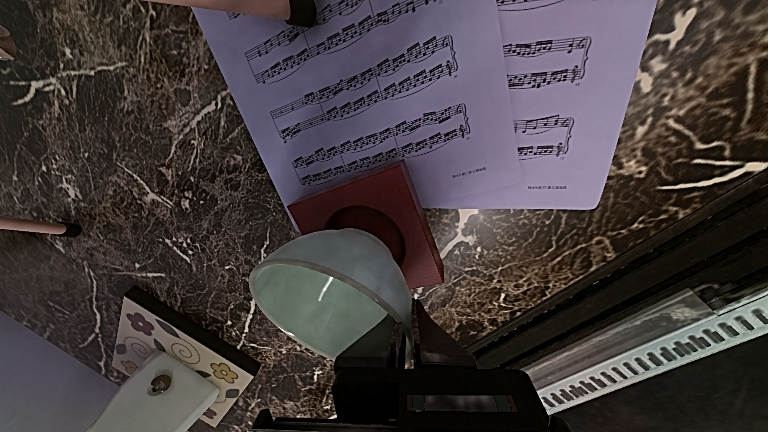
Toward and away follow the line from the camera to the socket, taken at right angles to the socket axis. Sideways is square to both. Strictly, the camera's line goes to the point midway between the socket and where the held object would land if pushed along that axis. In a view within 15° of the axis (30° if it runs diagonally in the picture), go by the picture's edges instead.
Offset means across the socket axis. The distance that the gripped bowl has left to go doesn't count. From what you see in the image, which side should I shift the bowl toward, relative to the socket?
The left
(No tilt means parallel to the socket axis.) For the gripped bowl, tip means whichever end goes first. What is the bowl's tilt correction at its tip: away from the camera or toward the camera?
The tip needs 18° away from the camera.
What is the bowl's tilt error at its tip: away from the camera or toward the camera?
The tip is off by 18° toward the camera.
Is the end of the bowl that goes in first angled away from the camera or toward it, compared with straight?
toward
